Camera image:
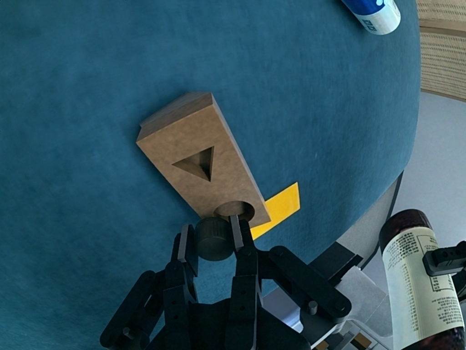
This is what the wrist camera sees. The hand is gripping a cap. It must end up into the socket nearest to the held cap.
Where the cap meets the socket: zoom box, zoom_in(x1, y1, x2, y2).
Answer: zoom_in(120, 170, 280, 330)
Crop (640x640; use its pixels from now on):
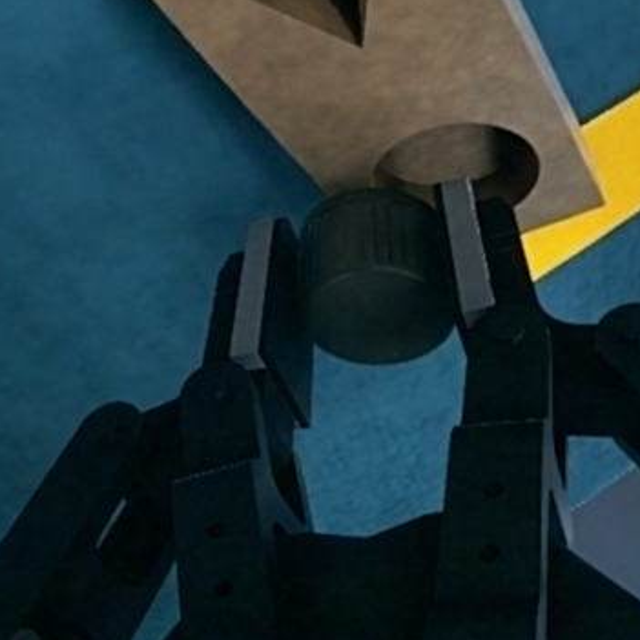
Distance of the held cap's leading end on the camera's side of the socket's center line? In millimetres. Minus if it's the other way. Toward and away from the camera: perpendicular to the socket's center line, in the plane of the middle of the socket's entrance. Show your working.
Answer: Leading end at (374, 244), socket at (456, 179)
Gap along the axis ≈ 12.2 mm
Pushed straight in, it lands at (370, 194)
Its miss has a component of 3.3 px further from the camera
Scale that way ≈ 2.86 px/mm
Offset = 3.3 / 2.86 = 1.2 mm
Answer: -1.2
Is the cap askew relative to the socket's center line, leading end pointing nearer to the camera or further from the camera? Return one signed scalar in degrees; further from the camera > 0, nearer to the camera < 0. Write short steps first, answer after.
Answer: If it were straight, the cap would be seen about 58° from end-on
It's seen about 47° from end-on
Its back end leans 58 - 47 = 11° nearer to the camera, so its leading end points further from the camera
Answer: 11
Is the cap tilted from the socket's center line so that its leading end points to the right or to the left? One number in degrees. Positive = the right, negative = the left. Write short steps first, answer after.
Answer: Leading end at (374, 244)
10 mm back along its center line: (376, 282)
If it were straight, that would be at (379, 288)
The difference has a component of 1.3 px to the left
At about 5.3 px/mm, that's 1.3 / 5.3 = 0.2 mm
Its back end leans asin(0.2 / 10) = 1° that way, so its leading end points to the right
Answer: 1
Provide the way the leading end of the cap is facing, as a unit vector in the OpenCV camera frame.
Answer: [-0.10, -0.53, 0.84]
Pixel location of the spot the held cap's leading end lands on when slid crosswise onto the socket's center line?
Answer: (465, 229)
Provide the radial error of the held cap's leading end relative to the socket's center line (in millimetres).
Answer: 17.9
